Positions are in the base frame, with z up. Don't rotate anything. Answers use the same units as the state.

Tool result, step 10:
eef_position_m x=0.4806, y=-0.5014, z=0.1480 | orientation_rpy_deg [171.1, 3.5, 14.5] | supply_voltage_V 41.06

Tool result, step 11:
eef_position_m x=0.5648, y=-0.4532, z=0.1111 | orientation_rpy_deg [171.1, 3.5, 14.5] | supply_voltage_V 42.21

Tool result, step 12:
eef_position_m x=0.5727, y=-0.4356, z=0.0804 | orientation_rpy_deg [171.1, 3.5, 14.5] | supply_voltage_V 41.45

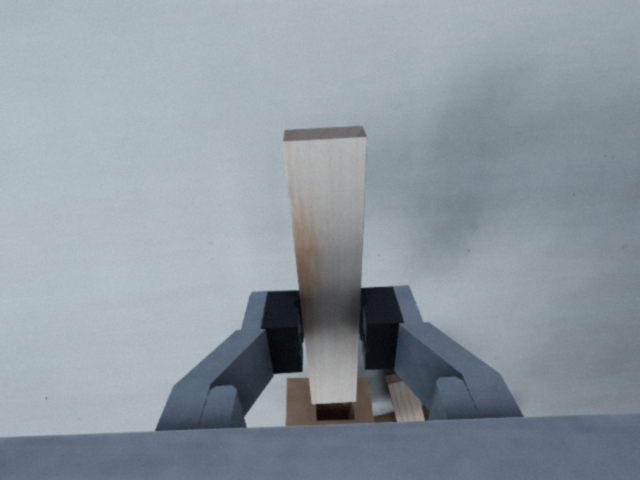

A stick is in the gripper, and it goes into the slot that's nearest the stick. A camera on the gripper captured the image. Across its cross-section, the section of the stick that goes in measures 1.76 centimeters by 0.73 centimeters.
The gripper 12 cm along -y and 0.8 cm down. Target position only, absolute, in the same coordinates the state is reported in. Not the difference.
x=0.5727, y=-0.5556, z=0.0724
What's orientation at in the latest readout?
[171.1, 3.5, 14.5]
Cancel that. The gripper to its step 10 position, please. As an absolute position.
x=0.4806, y=-0.5014, z=0.1480
